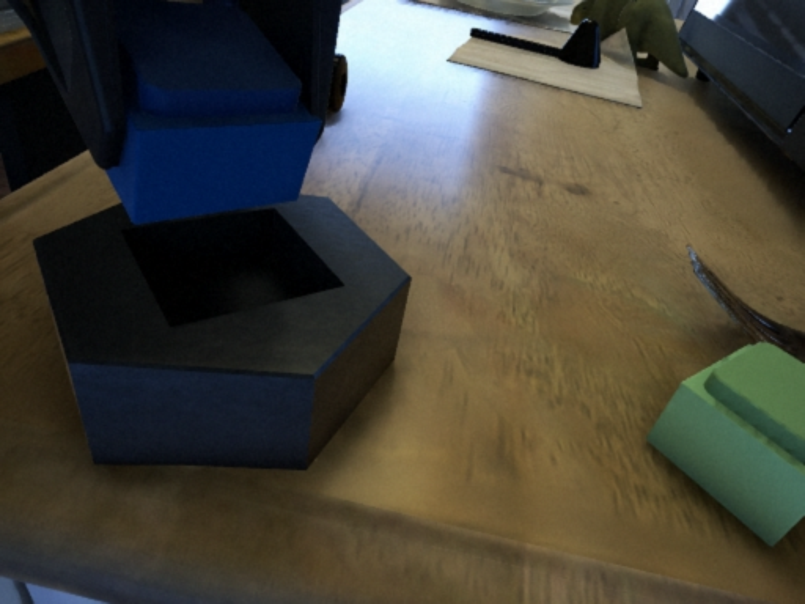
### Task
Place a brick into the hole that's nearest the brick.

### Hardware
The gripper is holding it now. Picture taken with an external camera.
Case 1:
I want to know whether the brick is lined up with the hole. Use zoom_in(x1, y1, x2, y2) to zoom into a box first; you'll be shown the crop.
zoom_in(0, 0, 480, 480)
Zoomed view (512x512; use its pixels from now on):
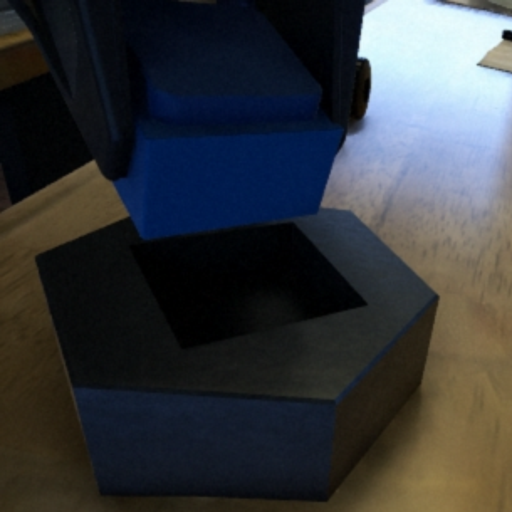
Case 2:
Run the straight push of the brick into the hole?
Not yet. Tilt the brick's top 8° to the left and 14° away from the viewer, pivoting on its leading end. Twist it 5° clockwise, as seen from its top. Shift the brick 7.5 mm to the right and 4.7 mm toward the viewer. Then slide it straight in.
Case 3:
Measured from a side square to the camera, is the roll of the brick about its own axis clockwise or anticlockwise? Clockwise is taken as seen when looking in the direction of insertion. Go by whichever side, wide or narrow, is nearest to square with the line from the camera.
anticlockwise
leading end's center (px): (201, 167)
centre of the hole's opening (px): (247, 274)
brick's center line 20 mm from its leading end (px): (213, 68)
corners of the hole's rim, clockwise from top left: (128, 245), (294, 221), (368, 305), (180, 350)
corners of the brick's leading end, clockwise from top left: (77, 117), (247, 112), (318, 214), (140, 241)
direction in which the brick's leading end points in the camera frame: [-0.36, 0.62, 0.70]
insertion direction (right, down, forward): [-0.16, 0.79, 0.59]
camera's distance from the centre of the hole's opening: 12.8 cm
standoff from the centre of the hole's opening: 20.8 mm
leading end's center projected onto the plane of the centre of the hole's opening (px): (207, 262)
